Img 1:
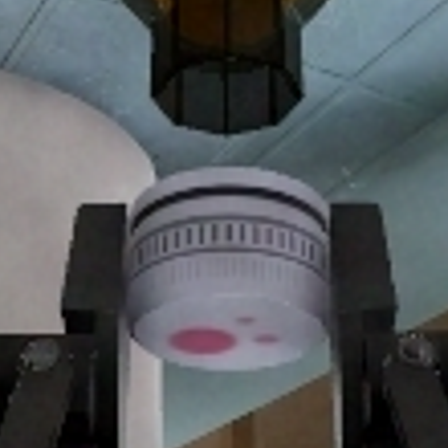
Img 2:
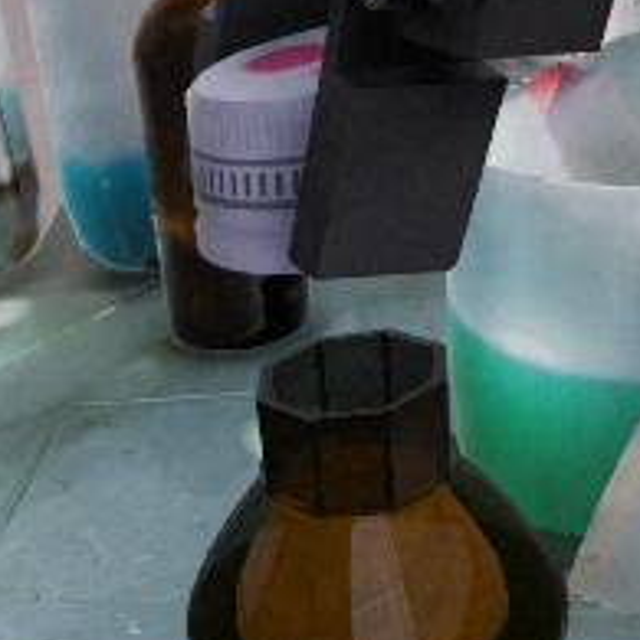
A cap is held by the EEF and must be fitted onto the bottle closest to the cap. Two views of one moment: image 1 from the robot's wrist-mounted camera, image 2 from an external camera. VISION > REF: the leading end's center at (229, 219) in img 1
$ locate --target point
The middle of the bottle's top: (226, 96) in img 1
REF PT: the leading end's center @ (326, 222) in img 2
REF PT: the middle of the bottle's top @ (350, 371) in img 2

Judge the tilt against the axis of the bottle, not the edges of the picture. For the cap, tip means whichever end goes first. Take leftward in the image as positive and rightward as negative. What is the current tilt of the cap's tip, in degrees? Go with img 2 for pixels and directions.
2°
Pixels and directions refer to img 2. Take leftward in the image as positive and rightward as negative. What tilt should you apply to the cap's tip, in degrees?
-2°
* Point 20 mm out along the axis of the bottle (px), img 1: (228, 211)
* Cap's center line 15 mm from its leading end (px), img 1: (229, 312)
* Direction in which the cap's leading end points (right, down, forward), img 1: [0.01, -0.90, 0.43]
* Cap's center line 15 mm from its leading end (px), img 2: (320, 91)
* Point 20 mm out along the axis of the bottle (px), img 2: (339, 221)
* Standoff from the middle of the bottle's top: 20 mm
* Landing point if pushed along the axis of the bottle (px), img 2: (338, 376)
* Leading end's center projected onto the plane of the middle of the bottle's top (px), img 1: (227, 102)
